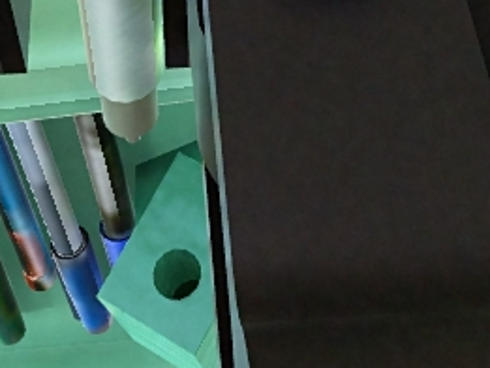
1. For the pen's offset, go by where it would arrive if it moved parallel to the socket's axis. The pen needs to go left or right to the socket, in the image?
Left
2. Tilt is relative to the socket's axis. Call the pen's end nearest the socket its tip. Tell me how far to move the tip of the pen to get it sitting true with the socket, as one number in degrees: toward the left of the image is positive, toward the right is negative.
-7°
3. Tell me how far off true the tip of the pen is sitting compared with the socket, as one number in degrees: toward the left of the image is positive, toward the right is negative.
7°
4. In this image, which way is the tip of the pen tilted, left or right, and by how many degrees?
Left, 7 degrees
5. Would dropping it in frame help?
No
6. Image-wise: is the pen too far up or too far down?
Too far down
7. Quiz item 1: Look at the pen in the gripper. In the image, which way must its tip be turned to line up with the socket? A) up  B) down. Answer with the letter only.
A
